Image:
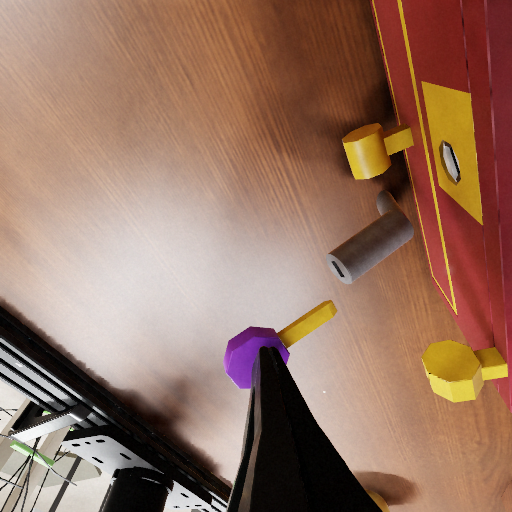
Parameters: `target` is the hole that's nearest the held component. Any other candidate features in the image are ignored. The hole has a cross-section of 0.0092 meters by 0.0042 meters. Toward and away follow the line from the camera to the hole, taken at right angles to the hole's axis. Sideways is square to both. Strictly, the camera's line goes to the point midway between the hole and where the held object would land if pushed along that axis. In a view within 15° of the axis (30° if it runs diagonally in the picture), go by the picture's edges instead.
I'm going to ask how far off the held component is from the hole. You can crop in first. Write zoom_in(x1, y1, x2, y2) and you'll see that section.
zoom_in(270, 190, 450, 370)
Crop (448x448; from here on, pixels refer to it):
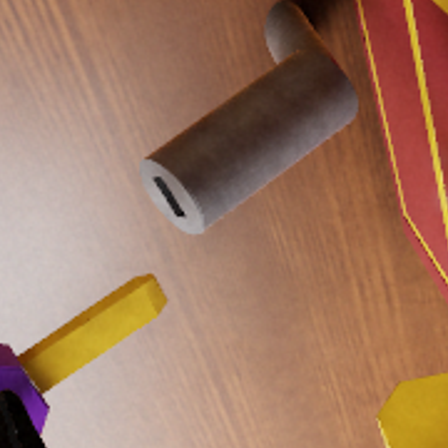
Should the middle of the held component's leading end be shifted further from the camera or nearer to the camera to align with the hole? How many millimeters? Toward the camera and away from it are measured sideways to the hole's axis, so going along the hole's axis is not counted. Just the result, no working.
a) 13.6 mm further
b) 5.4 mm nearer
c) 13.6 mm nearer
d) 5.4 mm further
d
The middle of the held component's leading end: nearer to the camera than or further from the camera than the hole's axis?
nearer
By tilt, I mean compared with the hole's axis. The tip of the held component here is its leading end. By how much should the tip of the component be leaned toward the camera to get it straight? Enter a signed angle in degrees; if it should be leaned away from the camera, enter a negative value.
-7°
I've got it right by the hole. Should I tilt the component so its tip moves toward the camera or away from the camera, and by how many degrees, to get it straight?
Tip away from the camera, 7°
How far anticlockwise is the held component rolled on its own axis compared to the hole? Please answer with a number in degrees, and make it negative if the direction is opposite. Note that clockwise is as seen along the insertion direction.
-21
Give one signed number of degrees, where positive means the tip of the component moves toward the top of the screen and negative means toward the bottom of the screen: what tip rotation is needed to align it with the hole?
2
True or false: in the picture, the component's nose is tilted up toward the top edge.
False
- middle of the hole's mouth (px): (169, 197)
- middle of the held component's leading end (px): (160, 287)
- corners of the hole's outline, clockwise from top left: (151, 177), (161, 176), (187, 217), (177, 217)
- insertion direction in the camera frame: [0.82, -0.55, 0.17]
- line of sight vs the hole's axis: 69°
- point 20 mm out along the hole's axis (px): (85, 258)
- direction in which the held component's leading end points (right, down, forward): [0.84, -0.55, 0.05]
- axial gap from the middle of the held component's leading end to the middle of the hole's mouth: 13.7 mm
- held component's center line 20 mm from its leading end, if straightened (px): (69, 355)
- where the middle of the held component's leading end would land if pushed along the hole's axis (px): (220, 242)
